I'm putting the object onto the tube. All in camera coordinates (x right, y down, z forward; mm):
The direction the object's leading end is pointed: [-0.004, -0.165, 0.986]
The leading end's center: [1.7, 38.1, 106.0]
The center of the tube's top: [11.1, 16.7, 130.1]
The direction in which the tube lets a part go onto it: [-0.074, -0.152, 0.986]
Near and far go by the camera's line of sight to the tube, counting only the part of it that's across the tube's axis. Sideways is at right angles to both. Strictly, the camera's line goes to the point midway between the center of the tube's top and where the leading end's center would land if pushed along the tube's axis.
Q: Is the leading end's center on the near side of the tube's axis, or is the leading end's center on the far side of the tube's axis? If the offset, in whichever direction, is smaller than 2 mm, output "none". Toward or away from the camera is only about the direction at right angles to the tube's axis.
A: far side

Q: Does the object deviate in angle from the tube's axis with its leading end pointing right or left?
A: right

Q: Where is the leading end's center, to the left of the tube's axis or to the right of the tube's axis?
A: left
